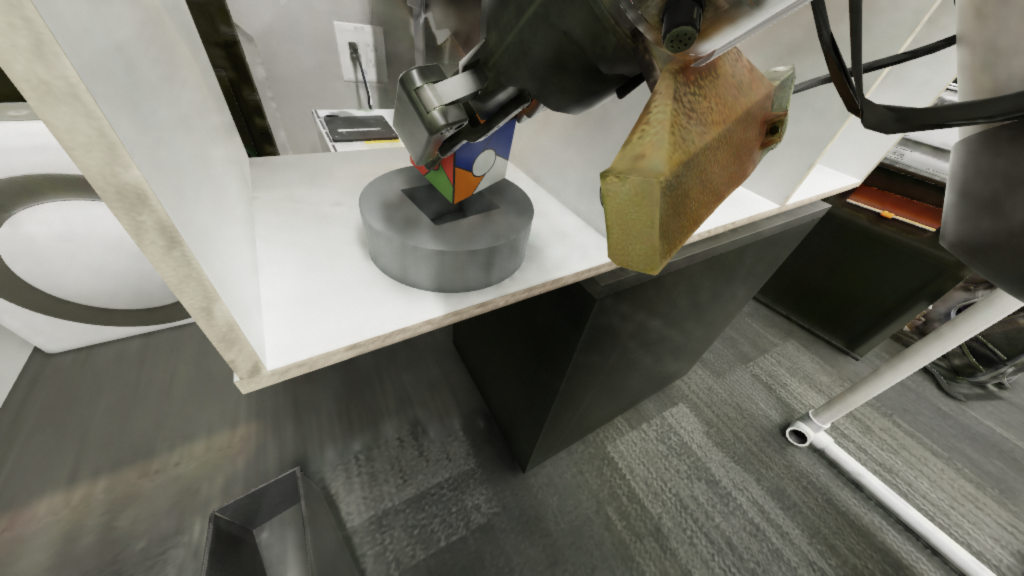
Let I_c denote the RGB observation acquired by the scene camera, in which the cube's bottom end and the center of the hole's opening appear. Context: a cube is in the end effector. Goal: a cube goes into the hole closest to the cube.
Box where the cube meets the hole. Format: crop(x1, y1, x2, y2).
crop(320, 100, 500, 280)
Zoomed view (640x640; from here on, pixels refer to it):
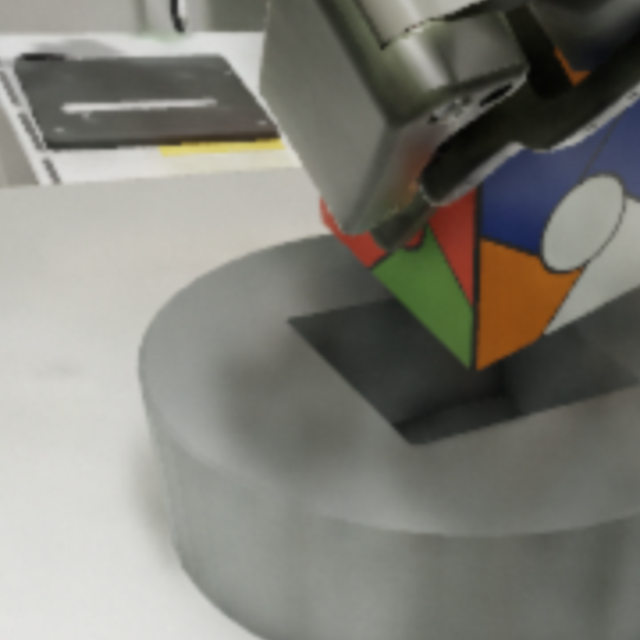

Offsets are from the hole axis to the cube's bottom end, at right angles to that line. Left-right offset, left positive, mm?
-6 mm

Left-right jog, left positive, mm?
6 mm

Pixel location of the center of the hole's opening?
[464, 351]

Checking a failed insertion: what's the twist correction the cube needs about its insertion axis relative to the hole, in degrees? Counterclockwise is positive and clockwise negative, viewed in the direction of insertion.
-7.5°

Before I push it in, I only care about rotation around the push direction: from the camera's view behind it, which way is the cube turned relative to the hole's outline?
Counterclockwise

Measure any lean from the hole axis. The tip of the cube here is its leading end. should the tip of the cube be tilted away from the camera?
no

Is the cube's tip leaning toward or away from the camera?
It's leaning away from the camera.

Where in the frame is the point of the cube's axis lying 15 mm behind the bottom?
[495, 198]

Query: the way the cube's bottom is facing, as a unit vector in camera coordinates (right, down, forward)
[-0.17, 0.49, 0.86]

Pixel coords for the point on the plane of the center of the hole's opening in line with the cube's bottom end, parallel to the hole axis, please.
[492, 296]

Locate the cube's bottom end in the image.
[493, 250]

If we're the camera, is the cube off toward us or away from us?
away from us

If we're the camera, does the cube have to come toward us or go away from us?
toward us

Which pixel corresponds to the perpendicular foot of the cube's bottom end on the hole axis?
[465, 302]
